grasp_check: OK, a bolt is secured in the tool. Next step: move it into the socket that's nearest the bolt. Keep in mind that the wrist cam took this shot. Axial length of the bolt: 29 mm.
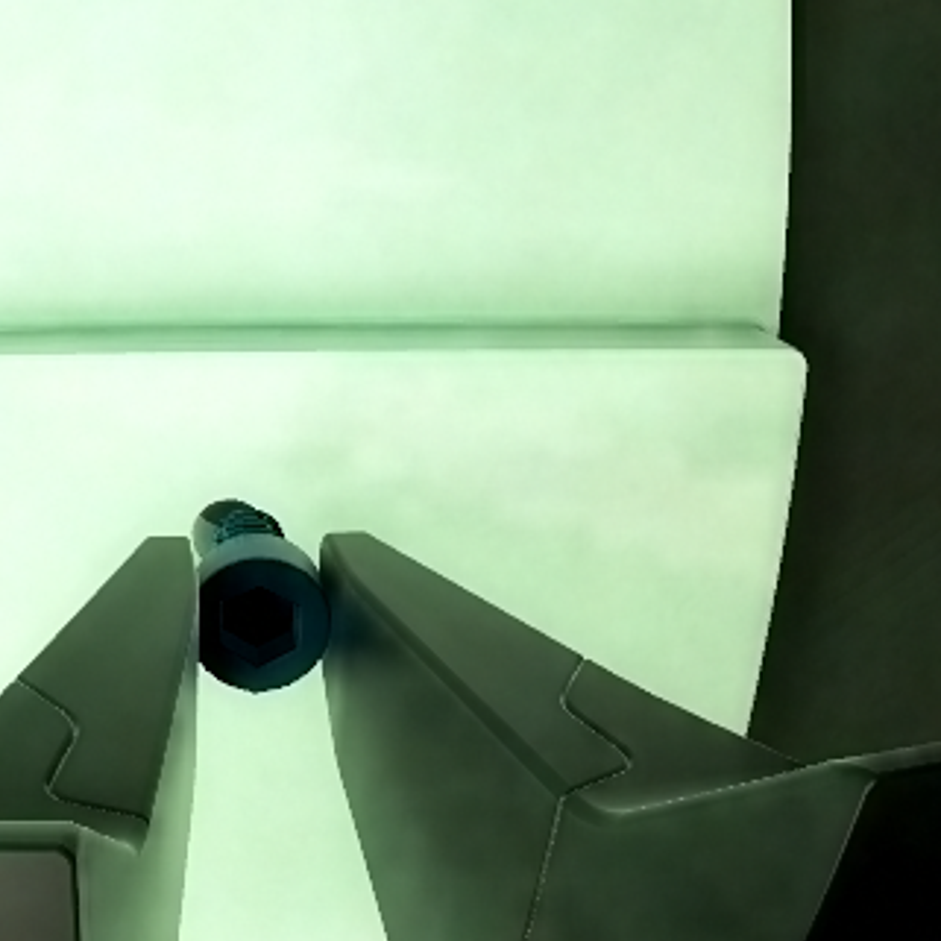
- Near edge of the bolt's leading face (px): (245, 506)
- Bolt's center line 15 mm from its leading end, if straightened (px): (254, 599)
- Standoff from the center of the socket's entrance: 12 mm
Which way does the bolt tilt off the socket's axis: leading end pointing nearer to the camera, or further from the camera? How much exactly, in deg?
6° further
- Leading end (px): (248, 542)
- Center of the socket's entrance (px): (229, 534)
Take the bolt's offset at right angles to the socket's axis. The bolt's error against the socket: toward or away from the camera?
Toward
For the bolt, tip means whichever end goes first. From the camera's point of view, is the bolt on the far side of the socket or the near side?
The near side
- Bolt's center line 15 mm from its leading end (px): (252, 584)
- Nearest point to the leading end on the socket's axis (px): (232, 574)
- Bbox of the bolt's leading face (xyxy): [210, 506, 285, 578]
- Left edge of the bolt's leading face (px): (210, 546)
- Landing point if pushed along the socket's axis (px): (244, 504)
